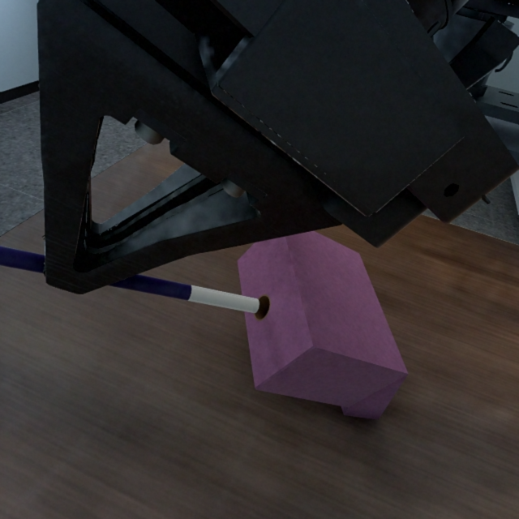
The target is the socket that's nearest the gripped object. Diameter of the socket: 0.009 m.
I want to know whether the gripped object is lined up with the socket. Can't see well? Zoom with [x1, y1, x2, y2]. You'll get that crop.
[190, 250, 300, 360]
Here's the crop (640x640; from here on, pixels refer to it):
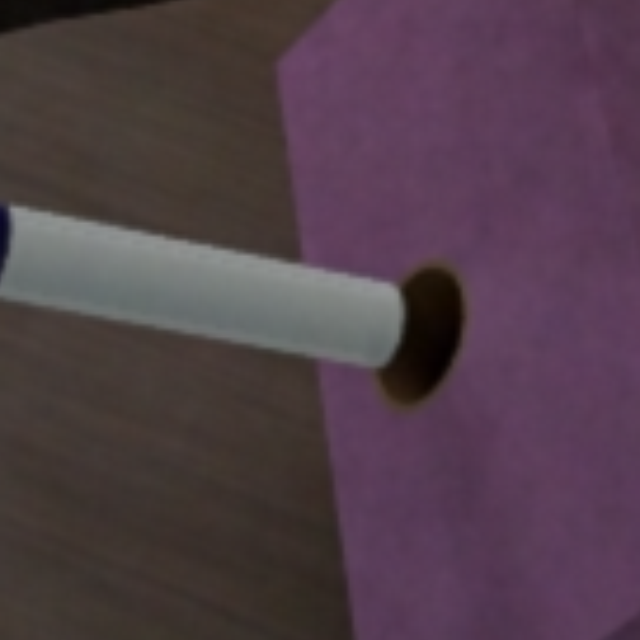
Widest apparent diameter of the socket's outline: 142 px
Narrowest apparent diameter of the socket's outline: 79 px
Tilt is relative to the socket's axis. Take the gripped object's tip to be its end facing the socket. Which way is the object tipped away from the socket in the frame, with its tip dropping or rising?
rising
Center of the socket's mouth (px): x=419, y=335
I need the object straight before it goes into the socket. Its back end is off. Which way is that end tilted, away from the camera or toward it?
Away from the camera.
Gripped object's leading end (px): x=381, y=325
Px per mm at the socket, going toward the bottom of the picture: 15.7
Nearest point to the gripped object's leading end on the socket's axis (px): x=383, y=323
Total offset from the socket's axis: 0.2 mm
